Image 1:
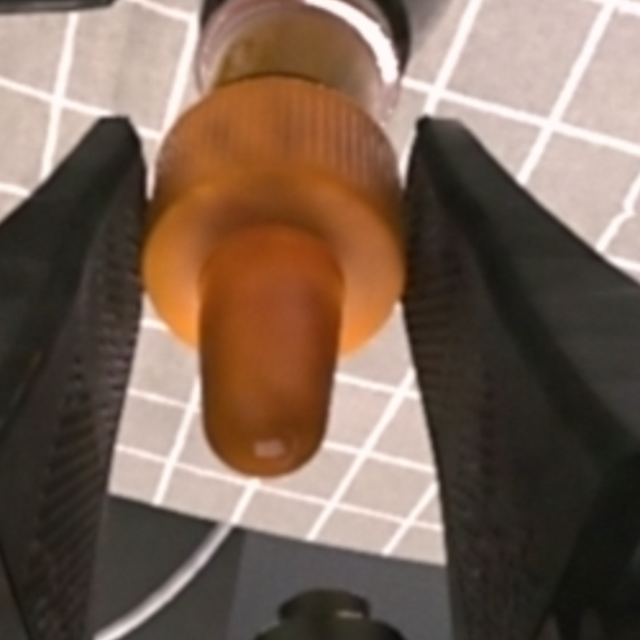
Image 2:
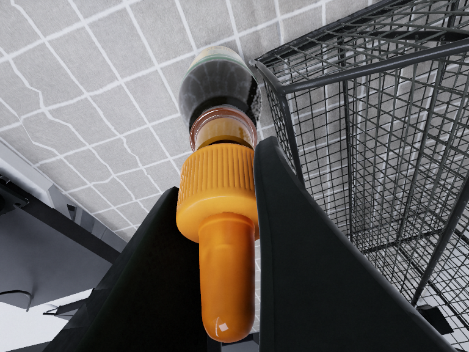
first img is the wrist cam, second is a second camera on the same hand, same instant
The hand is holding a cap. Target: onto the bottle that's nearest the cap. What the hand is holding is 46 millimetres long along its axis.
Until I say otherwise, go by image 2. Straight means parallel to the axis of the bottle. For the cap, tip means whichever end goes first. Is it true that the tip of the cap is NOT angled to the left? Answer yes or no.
yes
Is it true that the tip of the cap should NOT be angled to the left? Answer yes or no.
no
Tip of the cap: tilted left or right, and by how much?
Right by 1.6°
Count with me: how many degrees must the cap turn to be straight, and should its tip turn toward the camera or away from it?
8.2 degrees, away from the camera.
